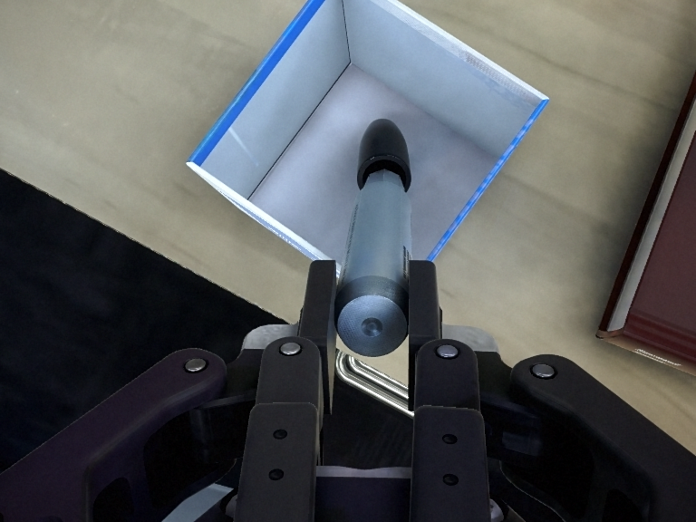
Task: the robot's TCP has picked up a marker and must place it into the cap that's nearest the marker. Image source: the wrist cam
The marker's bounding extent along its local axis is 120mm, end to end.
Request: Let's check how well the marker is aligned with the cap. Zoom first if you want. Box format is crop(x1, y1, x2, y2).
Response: crop(290, 140, 470, 320)
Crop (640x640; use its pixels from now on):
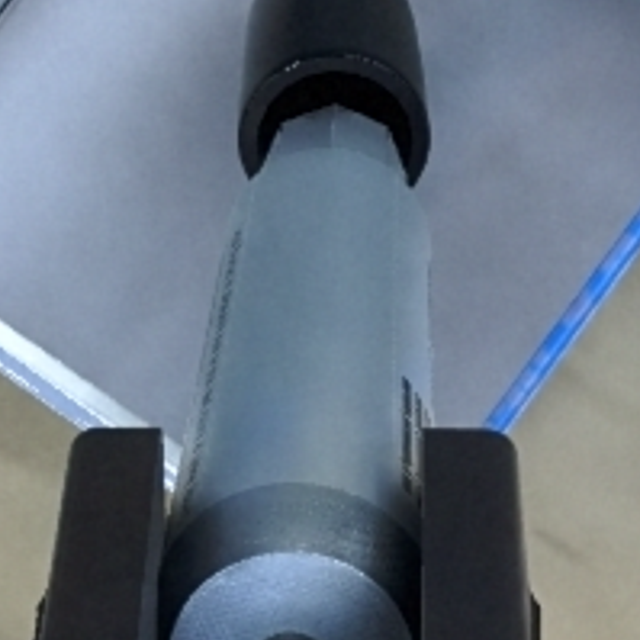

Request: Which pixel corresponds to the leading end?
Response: [333, 175]

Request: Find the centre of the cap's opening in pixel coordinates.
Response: [334, 142]

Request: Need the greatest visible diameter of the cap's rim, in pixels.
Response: 156 px

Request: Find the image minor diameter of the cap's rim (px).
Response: 140 px

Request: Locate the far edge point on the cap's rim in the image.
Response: [336, 212]

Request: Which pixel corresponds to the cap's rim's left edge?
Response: [256, 146]

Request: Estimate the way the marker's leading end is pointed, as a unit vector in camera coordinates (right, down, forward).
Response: [0.07, -0.39, 0.92]

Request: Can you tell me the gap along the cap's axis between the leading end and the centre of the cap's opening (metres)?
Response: 0.0085 m

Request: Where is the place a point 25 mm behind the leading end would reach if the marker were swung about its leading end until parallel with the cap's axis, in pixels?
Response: [336, 284]

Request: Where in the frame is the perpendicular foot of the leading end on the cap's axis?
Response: [335, 176]

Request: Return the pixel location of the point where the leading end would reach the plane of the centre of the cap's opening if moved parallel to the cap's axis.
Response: [332, 141]

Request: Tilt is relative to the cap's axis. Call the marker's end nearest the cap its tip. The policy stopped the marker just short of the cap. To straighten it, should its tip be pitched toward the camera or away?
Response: Its tip should be pitched toward the camera.

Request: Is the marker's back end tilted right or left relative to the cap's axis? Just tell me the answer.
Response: Left
